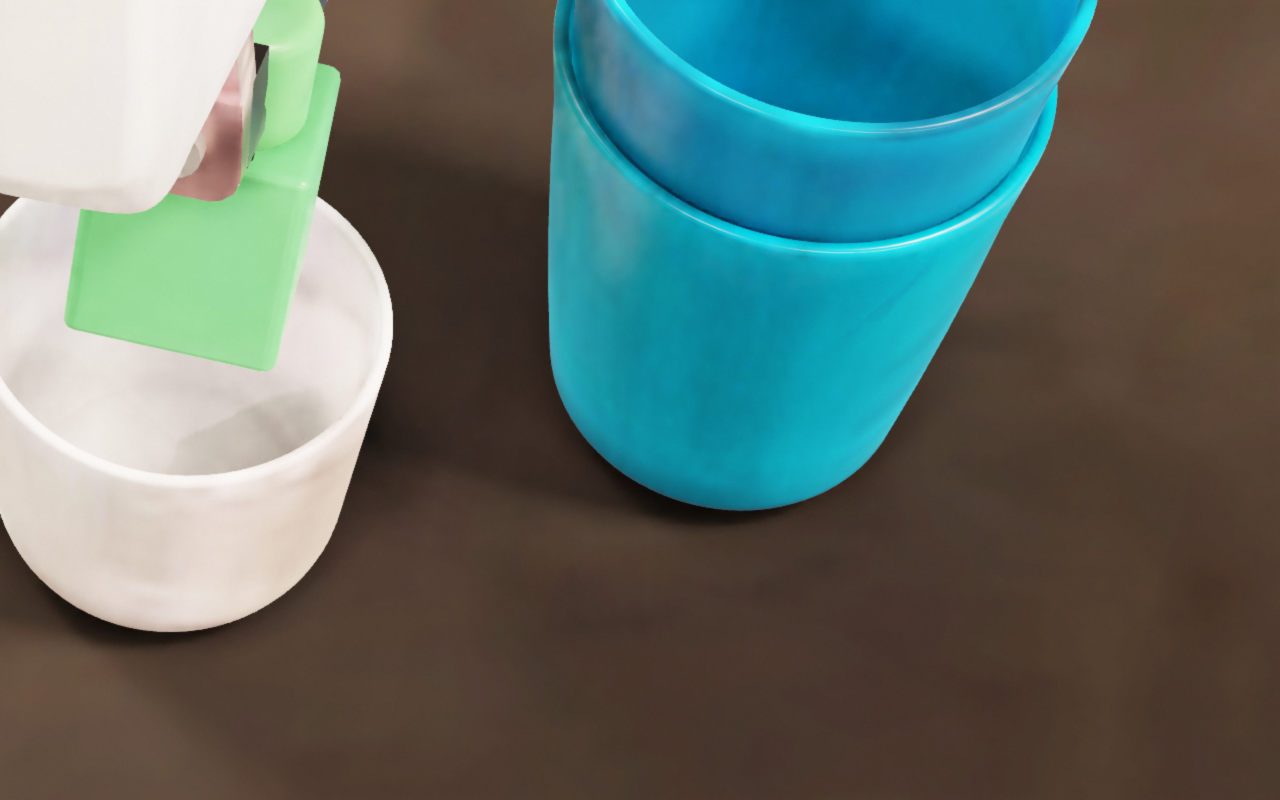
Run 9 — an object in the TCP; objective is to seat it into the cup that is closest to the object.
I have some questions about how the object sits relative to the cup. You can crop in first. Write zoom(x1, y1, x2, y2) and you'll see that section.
zoom(20, 0, 600, 580)
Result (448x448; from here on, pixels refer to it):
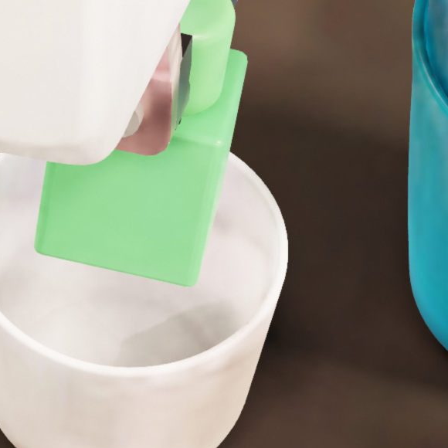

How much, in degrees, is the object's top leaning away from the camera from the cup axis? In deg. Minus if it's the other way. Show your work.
Bottom at (127, 224)
10 mm back along its center line: (135, 183)
If it were straight, that would be at (130, 193)
The difference has a component of 10.8 px away from the camera
At about 4.16 px/mm, that's 10.8 / 4.16 = 2.6 mm
Its top leans asin(2.6 / 10) = 15° that way, so its bottom points toward the camera
Final answer: 15

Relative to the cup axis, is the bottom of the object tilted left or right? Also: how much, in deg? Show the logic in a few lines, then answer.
Bottom at (127, 224)
10 mm back along its center line: (135, 183)
If it were straight, that would be at (130, 193)
The difference has a component of 4.4 px right
At about 5.31 px/mm, that's 4.4 / 5.31 = 0.8 mm
Its top leans asin(0.8 / 10) = 5° that way, so its bottom points left
Final answer: left, 5°

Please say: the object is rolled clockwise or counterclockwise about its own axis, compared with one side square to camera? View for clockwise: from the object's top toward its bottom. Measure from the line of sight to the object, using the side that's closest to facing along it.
clockwise

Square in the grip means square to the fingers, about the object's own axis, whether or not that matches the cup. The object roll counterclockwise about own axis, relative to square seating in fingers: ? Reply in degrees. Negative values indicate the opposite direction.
6
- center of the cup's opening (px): (125, 240)
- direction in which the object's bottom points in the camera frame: [-0.21, 0.76, 0.61]
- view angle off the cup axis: 37°
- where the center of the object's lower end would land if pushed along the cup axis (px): (126, 240)
